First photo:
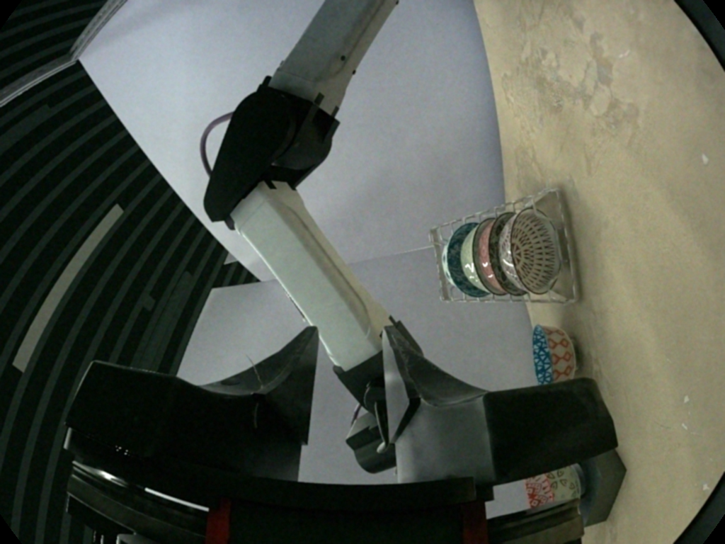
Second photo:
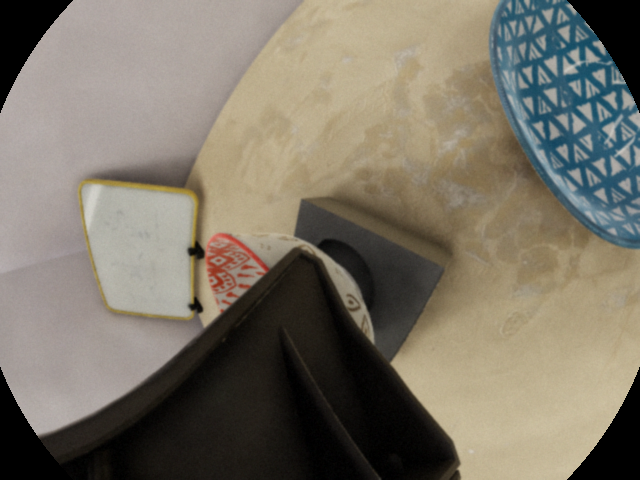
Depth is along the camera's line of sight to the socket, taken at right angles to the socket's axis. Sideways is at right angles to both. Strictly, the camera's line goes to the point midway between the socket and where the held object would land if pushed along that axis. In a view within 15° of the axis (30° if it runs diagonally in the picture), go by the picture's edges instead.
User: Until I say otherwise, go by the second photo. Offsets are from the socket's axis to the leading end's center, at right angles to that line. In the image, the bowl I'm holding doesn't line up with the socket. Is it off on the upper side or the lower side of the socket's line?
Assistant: lower
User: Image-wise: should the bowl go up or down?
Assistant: Up
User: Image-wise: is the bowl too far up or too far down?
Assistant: Too far down
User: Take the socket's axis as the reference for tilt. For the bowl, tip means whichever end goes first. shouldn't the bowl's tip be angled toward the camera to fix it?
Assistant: no
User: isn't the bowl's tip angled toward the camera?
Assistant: yes
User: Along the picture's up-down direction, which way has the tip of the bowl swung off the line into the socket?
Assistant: Upward
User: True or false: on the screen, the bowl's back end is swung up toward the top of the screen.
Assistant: False
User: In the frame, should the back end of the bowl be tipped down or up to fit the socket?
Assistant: up
